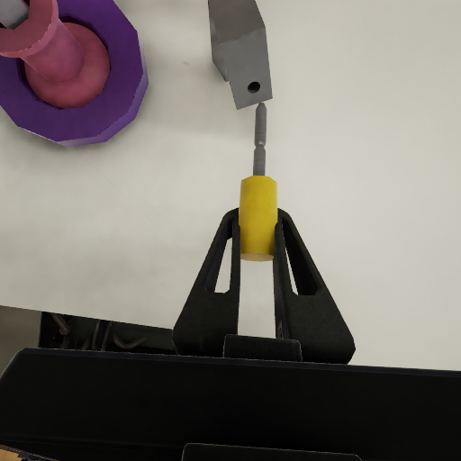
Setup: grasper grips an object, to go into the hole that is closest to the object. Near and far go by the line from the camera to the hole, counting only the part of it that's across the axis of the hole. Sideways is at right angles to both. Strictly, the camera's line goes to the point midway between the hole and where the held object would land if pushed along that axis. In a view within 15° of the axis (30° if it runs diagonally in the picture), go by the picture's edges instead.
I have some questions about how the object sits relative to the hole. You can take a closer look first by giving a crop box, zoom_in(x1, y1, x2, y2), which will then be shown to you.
zoom_in(210, 40, 320, 150)
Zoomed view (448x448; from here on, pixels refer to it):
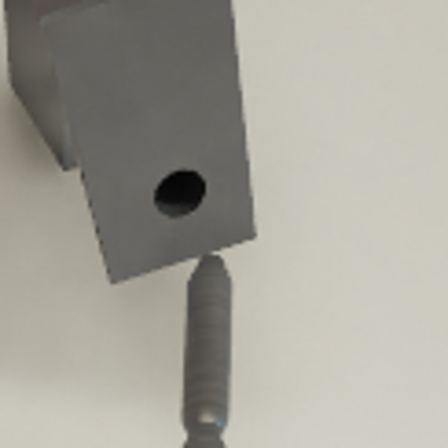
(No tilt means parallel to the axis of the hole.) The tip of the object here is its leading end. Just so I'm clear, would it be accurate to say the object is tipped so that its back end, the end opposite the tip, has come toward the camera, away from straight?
No
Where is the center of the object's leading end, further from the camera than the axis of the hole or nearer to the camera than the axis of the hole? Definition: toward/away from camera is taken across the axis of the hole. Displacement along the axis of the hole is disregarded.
further
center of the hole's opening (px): [180, 194]
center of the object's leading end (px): [210, 261]
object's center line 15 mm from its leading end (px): [207, 356]
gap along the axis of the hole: 11.5 mm
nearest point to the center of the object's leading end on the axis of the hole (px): [198, 253]
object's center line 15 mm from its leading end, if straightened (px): [237, 344]
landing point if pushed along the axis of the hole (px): [192, 202]
